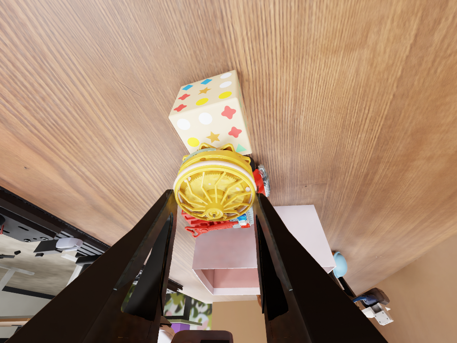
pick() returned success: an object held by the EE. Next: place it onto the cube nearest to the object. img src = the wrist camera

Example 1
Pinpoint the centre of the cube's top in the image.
(213, 137)

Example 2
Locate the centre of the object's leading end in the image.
(216, 171)

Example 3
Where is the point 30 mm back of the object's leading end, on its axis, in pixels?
(214, 205)

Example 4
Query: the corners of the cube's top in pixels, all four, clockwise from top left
(167, 117), (237, 97), (252, 154), (196, 166)

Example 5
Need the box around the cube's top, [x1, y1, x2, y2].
[167, 97, 252, 166]

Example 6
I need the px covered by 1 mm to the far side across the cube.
1.1

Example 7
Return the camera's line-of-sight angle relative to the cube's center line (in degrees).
37°

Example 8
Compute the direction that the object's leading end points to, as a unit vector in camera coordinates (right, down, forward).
[-0.01, -0.65, 0.76]

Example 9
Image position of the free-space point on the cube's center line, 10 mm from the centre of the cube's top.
(213, 146)

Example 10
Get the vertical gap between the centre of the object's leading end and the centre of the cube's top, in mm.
24.1 mm

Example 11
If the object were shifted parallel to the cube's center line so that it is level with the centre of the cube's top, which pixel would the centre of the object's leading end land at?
(218, 149)

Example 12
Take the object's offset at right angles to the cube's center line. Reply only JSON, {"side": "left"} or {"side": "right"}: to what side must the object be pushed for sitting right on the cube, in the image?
{"side": "left"}

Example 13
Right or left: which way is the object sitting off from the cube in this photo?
right

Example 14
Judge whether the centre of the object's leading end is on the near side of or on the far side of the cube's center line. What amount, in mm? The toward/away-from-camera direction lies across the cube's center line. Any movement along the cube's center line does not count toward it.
far side, 10.9 mm

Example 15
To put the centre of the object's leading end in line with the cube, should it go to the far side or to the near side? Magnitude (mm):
near side, 10.9 mm

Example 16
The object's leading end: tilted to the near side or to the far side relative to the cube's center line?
far side

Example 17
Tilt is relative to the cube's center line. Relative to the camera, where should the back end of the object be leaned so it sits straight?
Away from the camera

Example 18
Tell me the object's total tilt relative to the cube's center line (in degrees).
6°
